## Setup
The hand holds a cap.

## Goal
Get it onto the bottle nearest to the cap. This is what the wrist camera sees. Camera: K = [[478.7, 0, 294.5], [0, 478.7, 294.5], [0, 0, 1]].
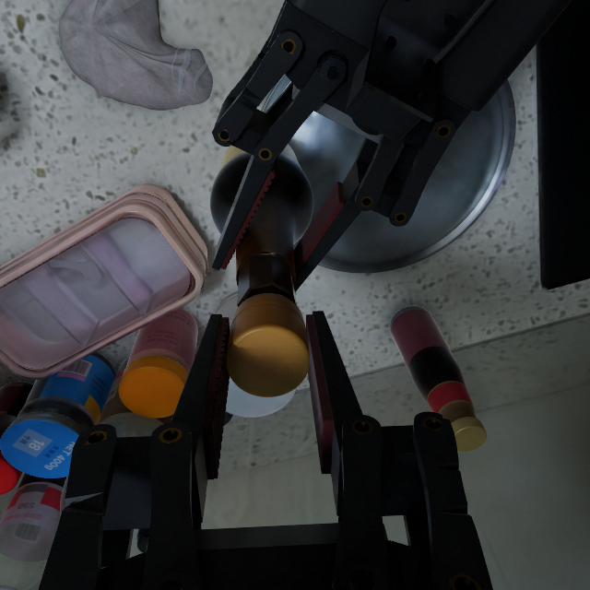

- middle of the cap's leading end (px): (268, 325)
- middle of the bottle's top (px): (267, 309)
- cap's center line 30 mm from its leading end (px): (268, 360)
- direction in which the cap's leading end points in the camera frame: [-0.05, -0.41, 0.91]
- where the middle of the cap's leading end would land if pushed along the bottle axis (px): (267, 316)

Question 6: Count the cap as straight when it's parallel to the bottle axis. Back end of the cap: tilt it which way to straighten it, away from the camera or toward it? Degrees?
Away from the camera, 6°

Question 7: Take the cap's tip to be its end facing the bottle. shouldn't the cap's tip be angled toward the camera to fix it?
yes

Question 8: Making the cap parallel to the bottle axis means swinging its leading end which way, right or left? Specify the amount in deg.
left, 1°

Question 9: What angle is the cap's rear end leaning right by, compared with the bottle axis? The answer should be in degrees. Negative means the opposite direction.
-1

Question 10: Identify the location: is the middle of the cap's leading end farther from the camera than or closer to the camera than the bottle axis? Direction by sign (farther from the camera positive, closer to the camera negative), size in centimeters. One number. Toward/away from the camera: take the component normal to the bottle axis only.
+0.41

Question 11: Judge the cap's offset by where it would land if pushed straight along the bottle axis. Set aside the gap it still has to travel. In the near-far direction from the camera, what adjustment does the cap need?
Move it nearer the camera.
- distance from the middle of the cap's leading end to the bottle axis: 0.41 cm
